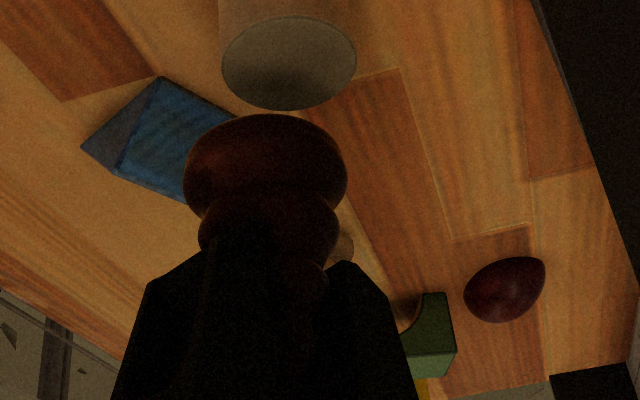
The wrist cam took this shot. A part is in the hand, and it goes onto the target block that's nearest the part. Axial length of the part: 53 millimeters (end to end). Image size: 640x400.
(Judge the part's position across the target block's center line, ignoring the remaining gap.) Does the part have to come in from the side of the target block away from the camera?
Yes
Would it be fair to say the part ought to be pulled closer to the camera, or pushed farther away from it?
pulled
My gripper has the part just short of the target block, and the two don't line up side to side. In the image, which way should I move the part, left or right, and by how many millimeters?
Right, 7.0 mm
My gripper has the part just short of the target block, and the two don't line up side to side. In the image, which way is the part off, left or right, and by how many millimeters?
Left, 7.0 mm
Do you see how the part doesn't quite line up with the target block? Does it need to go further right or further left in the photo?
It needs to go further right.
